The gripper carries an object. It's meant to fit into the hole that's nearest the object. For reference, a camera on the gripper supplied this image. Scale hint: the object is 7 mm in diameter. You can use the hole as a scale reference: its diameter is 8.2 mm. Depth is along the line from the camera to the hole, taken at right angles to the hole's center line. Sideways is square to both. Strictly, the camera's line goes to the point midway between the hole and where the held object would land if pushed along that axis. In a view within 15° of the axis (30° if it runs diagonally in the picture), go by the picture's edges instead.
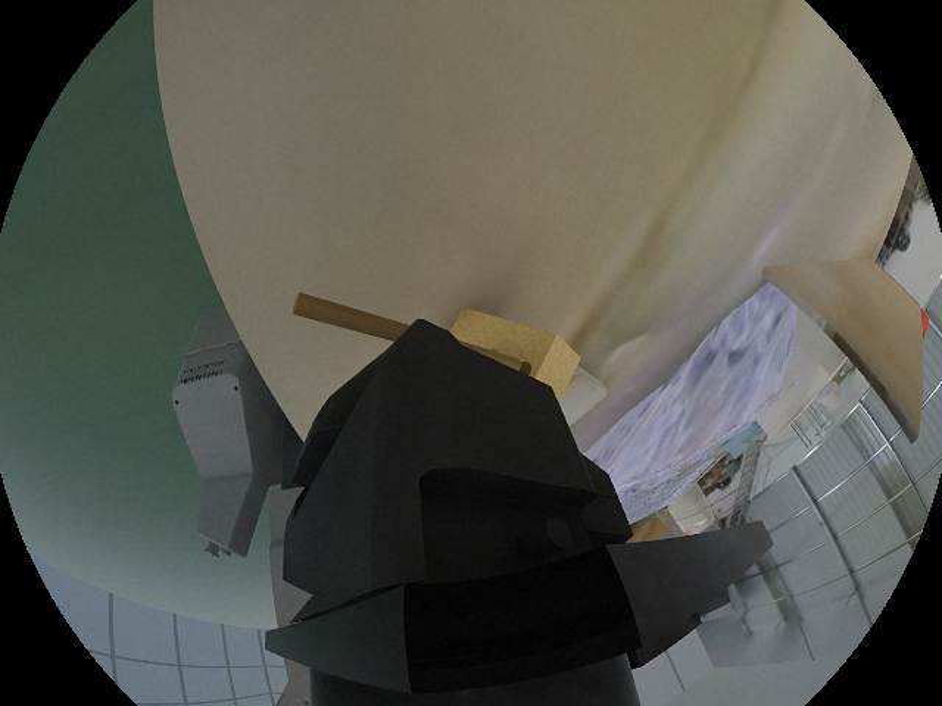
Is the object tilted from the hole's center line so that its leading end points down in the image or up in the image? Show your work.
Leading end at [515, 365]
50 mm back along its center line: [422, 339]
If it were straight, that would be at [437, 313]
The difference has a component of 29.9 px down in the image
At about 2.82 px/mm, that's 29.9 / 2.82 = 10.6 mm
Its rear end leans asin(10.6 / 50) = 12° that way, so its leading end points up in the image
Final answer: up
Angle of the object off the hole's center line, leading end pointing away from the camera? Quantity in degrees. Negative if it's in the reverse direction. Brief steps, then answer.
If it were straight, the object would be seen about 41° from end-on
It's seen about 43° from end-on
Its rear end leans 43 - 41 = 2° away from the camera, so its leading end points towards the camera
Final answer: -2
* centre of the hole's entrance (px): [523, 369]
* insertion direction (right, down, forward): [0.64, 0.39, 0.67]
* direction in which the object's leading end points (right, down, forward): [0.75, 0.21, 0.63]
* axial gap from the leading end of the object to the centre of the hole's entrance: 3.5 mm
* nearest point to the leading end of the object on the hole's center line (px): [519, 366]
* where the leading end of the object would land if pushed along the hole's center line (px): [519, 368]
